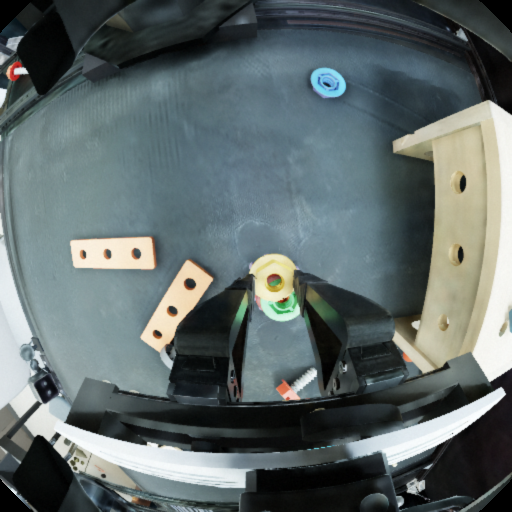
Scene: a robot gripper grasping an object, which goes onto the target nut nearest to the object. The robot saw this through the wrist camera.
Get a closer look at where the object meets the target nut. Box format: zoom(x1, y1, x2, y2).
zoom(190, 160, 360, 330)
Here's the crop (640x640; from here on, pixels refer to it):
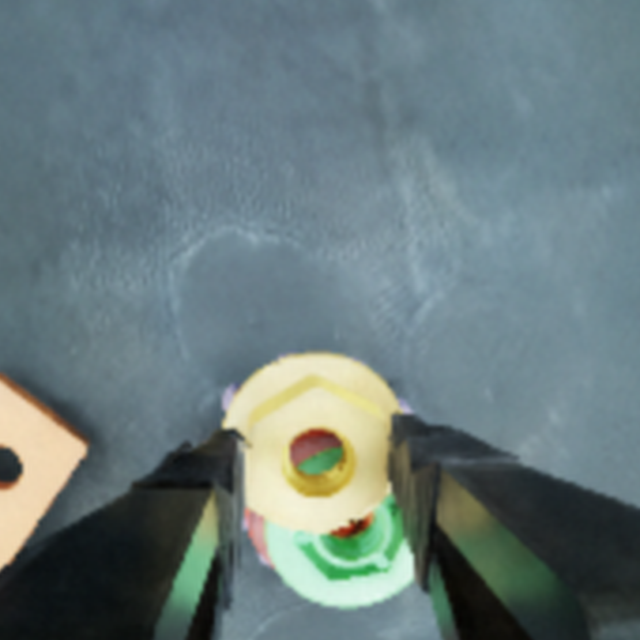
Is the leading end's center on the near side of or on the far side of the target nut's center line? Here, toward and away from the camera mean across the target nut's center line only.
Near side
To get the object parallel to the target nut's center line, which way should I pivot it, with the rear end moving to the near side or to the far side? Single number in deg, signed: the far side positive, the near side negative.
0
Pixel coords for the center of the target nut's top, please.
[352, 531]
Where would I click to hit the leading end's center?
[314, 442]
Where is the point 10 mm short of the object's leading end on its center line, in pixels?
[317, 458]
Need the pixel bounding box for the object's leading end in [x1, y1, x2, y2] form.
[221, 351, 405, 528]
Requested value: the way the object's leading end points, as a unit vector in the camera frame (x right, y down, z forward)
[0.01, -0.19, 0.98]
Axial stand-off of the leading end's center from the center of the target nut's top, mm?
4 mm
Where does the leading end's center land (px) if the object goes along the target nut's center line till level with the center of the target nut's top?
[312, 436]
